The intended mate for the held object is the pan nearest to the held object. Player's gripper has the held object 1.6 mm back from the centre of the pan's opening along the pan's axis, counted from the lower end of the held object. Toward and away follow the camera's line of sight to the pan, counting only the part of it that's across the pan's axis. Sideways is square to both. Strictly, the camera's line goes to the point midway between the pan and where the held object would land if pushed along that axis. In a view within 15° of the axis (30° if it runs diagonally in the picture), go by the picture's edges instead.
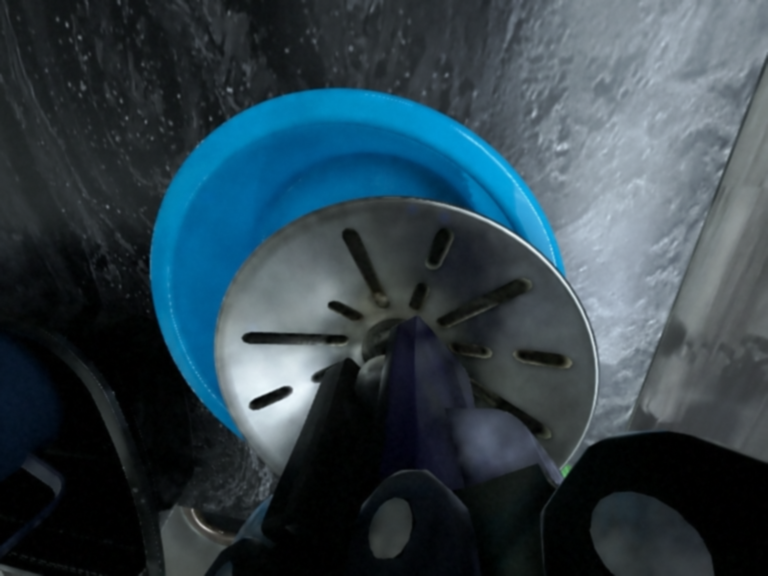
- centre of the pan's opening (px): [338, 330]
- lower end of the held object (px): [399, 350]
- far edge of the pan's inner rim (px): [289, 455]
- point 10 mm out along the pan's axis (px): [326, 348]
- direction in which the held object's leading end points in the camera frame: [0.14, -0.33, 0.93]
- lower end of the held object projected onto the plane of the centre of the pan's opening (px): [400, 347]
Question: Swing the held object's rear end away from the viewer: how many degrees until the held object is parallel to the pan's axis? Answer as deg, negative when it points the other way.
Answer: 1
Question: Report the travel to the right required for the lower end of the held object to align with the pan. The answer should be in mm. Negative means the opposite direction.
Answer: -17.8
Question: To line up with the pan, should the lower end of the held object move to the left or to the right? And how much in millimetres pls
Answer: left, 17.8 mm
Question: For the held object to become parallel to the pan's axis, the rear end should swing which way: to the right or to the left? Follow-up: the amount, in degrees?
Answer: left, 1 deg
